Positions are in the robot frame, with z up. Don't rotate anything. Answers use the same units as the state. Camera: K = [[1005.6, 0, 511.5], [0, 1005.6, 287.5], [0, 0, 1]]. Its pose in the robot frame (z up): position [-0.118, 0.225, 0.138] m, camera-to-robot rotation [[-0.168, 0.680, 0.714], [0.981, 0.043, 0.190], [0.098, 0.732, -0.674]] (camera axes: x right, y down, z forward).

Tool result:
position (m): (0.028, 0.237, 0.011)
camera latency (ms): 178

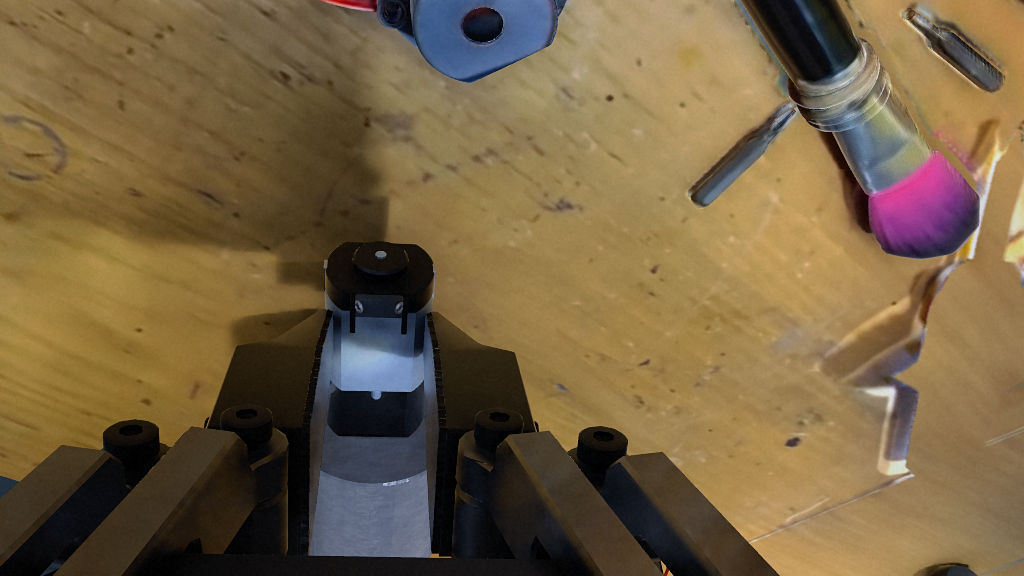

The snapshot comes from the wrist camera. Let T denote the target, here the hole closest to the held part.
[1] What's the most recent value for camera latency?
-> 178 ms
